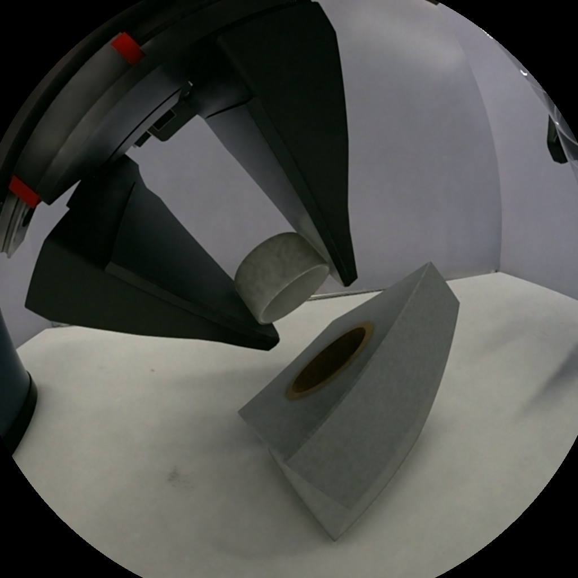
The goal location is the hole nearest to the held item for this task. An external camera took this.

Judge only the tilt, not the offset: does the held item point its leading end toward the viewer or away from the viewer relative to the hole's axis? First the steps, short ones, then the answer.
Leading end at [296, 296]
10 mm back along its center line: [278, 274]
If it were straight, that would be at [276, 273]
The difference has a component of 1.2 px away from the viewer
At about 0.54 px/mm, that's 1.2 / 0.54 = 2.2 mm
Its rear end leans asin(2.2 / 10) = 13° that way, so its leading end points toward the viewer
Answer: Toward

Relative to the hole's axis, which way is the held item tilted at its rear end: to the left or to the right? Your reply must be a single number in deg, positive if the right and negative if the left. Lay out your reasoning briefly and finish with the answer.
Leading end at [296, 296]
10 mm back along its center line: [278, 274]
If it were straight, that would be at [276, 273]
The difference has a component of 1.2 px to the right
At about 2.95 px/mm, that's 1.2 / 2.95 = 0.4 mm
Its rear end leans asin(0.4 / 10) = 2° that way, so its leading end points to the left
Answer: 2

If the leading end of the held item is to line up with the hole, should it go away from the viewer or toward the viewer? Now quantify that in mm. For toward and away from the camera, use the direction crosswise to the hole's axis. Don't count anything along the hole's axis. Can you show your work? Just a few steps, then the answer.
Leading end at [296, 296], hole at [327, 358]
Gap along the axis ≈ 23.8 mm
Pushed straight in, it lands at [342, 349]
Its miss has a component of 2.9 px toward the viewer
Scale that way ≈ 0.74 px/mm
Offset = 2.9 / 0.74 = 3.9 mm
Answer: 3.9 mm away

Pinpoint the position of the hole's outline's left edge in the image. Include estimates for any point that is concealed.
[291, 388]

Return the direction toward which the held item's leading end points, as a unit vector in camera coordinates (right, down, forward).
[0.60, 0.74, -0.31]

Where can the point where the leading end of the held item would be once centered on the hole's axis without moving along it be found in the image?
[283, 308]
